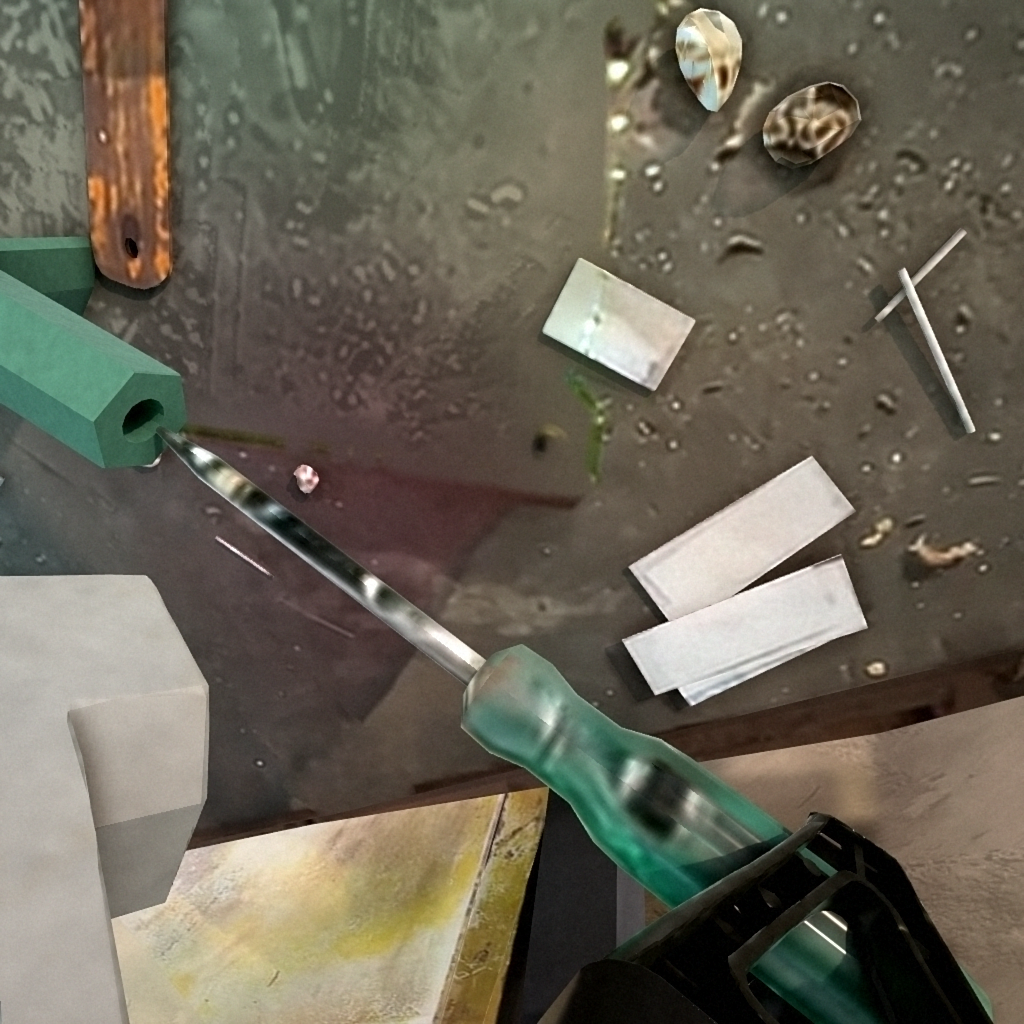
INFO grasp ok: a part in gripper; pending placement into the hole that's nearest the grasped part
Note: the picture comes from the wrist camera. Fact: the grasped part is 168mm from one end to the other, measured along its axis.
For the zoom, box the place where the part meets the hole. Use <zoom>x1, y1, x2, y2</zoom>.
<zoom>130, 340, 310, 520</zoom>
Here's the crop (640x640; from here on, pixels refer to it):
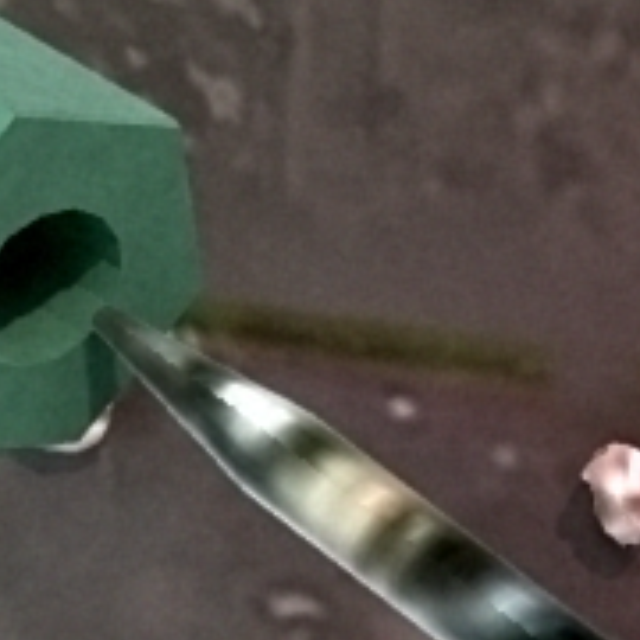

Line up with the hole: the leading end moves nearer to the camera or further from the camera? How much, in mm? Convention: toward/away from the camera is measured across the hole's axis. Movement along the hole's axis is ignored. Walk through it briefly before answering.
Leading end at [103, 317], hole at [48, 288]
Gap along the axis ≈ 1.1 mm
Pushed straight in, it lands at [89, 308]
Its miss has a component of 44.5 px further from the camera
Scale that way ≈ 12.74 px/mm
Offset = 44.5 / 12.74 = 3.5 mm
So: 3.5 mm nearer

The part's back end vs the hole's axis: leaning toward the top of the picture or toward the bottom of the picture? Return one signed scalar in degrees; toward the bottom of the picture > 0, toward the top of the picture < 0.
5
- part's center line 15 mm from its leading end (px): [290, 461]
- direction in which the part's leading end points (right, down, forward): [-0.80, -0.55, 0.26]
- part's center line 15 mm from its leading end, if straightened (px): [307, 441]
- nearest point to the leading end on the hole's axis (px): [63, 297]
